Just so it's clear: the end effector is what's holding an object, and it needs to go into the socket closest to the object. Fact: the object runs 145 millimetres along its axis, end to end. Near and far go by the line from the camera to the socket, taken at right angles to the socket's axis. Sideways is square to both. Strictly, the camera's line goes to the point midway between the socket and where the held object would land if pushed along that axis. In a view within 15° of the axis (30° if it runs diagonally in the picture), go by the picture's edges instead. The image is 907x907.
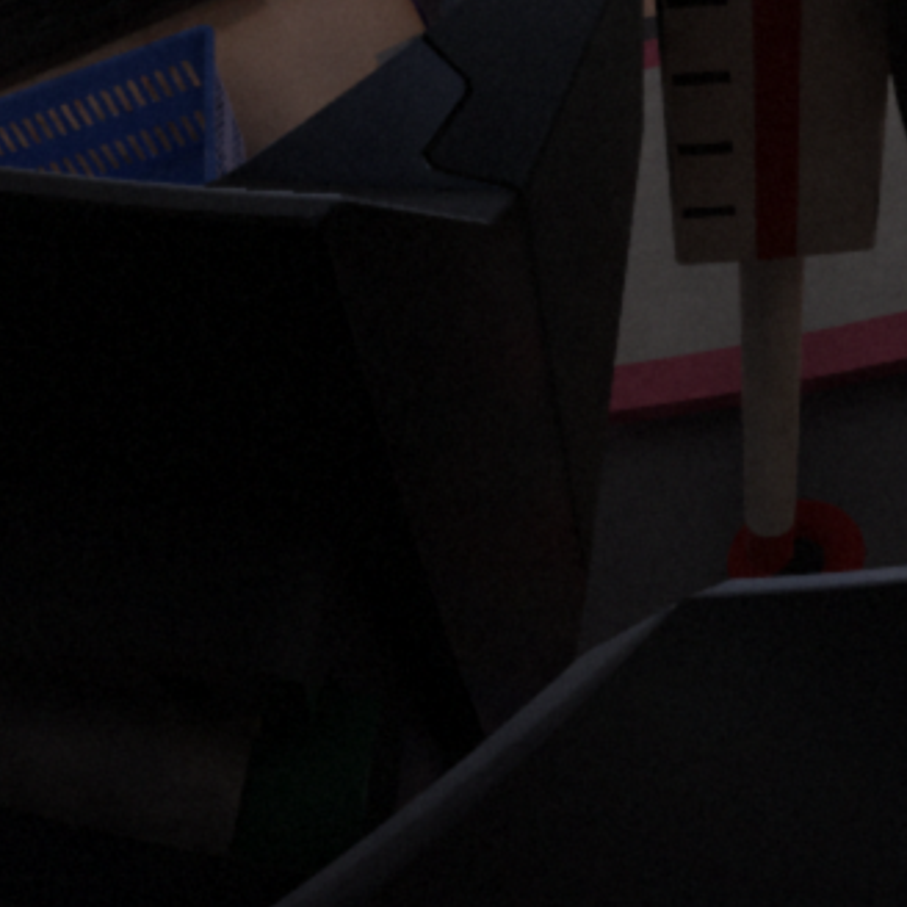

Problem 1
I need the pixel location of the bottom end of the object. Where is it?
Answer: (769, 562)

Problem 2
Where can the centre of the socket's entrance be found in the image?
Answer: (795, 557)

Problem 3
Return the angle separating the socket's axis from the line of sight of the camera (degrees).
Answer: 26

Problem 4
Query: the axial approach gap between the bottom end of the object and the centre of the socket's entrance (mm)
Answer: 6.8

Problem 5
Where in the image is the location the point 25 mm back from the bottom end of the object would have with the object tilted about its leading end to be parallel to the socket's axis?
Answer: (729, 497)

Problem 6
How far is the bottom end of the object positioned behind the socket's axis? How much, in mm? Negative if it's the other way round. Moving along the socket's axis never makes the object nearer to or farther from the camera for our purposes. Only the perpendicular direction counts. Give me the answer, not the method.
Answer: -2.0

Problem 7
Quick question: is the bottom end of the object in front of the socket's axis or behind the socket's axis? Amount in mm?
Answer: 2.0 mm in front

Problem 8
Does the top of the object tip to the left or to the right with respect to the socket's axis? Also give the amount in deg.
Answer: 12° right
